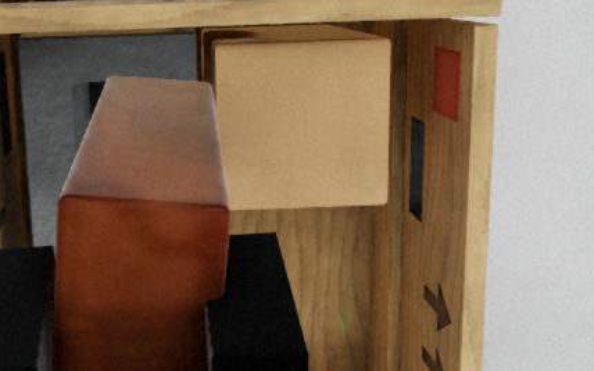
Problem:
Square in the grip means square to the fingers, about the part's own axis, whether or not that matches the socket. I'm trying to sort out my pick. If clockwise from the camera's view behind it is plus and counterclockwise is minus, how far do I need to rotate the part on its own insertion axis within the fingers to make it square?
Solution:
-6.9°

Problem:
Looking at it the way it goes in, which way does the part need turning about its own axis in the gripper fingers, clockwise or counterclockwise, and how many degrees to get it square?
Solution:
6.9° counterclockwise

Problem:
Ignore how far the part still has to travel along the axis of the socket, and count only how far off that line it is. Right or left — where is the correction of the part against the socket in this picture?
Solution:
Left

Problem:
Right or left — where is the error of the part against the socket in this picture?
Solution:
Right

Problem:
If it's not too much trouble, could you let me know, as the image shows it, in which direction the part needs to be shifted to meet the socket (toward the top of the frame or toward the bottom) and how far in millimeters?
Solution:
Toward the bottom of the frame, 3.6 mm

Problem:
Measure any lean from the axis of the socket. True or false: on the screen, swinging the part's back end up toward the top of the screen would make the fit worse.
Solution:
False

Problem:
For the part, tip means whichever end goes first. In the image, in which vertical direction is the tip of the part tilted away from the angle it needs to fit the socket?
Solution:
Up

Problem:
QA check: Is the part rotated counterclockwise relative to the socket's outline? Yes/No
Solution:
No

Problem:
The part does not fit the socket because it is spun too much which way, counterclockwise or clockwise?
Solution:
clockwise
